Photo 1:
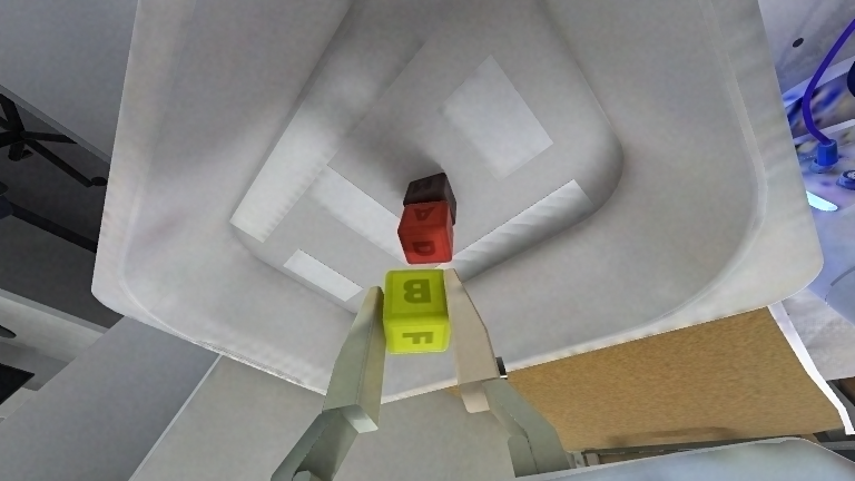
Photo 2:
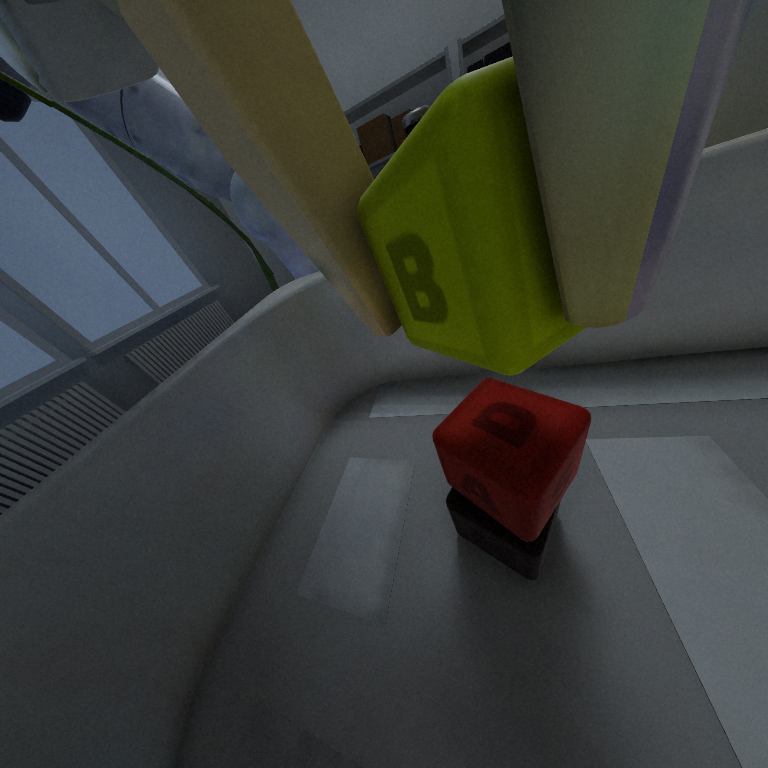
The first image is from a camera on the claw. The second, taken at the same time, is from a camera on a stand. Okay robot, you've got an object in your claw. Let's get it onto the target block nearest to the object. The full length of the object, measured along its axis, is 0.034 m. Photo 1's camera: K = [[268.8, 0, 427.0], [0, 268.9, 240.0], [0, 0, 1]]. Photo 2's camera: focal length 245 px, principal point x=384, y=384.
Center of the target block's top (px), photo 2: x=504, y=420
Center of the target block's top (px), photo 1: x=425, y=248
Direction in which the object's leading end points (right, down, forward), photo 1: [-0.07, -0.66, 0.75]
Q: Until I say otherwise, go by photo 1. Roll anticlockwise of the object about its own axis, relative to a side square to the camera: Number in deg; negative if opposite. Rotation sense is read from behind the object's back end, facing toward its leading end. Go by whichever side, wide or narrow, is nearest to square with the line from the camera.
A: -1.9
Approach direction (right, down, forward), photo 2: [0.32, 0.74, 0.59]
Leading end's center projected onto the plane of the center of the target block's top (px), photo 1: x=422, y=248
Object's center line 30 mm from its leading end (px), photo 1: x=417, y=331
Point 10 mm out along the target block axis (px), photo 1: x=423, y=258
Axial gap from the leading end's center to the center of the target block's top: 33.3 mm
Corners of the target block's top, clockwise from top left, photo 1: x=396, y=232, x=444, y=228, x=451, y=263, x=408, y=265
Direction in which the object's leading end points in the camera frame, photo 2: [0.40, 0.80, 0.44]
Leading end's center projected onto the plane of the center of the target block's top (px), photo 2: x=510, y=422
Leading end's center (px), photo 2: x=507, y=324
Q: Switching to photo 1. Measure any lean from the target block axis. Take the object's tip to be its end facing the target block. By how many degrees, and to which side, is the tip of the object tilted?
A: 10.5° to the left
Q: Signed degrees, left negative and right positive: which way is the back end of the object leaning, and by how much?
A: +10.5°
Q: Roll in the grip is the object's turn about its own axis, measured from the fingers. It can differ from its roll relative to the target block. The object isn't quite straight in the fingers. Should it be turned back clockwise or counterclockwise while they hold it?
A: It should be turned back counterclockwise, 16.7 degrees.
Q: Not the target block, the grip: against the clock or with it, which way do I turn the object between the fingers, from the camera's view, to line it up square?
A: against
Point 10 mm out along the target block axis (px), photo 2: x=503, y=396
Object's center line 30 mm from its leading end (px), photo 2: x=474, y=158
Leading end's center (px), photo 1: x=415, y=286
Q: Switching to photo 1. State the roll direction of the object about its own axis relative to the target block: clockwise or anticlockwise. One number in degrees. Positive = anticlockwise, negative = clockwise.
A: -13.0
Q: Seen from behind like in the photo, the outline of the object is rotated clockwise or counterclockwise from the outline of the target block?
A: clockwise
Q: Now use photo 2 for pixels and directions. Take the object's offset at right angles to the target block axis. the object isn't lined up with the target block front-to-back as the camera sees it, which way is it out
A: forward, toward the camera
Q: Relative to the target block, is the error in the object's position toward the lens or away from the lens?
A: Toward the lens
